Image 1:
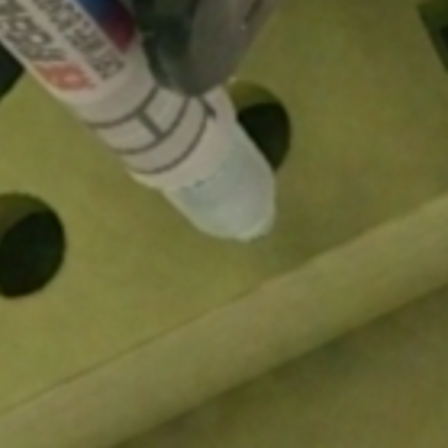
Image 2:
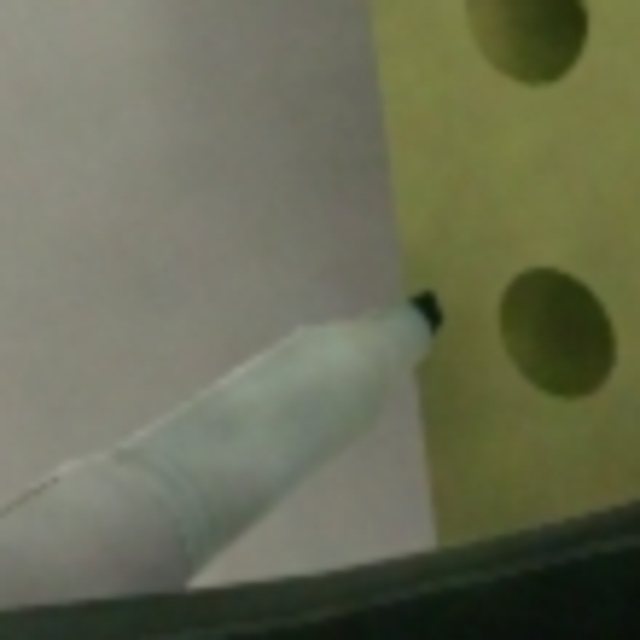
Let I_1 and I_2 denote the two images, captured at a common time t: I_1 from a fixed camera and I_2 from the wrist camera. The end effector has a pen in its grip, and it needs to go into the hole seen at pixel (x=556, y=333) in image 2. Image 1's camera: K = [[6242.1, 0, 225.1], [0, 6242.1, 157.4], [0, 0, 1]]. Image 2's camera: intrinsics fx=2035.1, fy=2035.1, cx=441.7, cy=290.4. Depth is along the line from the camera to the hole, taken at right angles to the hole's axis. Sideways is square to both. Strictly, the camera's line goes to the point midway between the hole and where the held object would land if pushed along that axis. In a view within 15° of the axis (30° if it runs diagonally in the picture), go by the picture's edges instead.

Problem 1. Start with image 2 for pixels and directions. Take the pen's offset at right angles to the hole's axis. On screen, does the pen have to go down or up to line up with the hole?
Down

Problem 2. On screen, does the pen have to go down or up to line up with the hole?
Down

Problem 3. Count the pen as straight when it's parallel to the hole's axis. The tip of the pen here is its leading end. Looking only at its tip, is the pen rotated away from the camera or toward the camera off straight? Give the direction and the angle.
Away from the camera, 3°

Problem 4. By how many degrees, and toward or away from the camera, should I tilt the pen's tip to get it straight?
3 degrees, toward the camera.

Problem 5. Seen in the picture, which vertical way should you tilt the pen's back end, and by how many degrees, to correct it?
Up, 4°

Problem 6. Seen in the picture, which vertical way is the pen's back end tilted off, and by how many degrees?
Down, 4°

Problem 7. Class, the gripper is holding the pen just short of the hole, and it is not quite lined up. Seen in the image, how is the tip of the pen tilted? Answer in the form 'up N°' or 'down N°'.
up 4°

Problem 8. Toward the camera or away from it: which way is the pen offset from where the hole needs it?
Away

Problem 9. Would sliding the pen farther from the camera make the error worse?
Yes
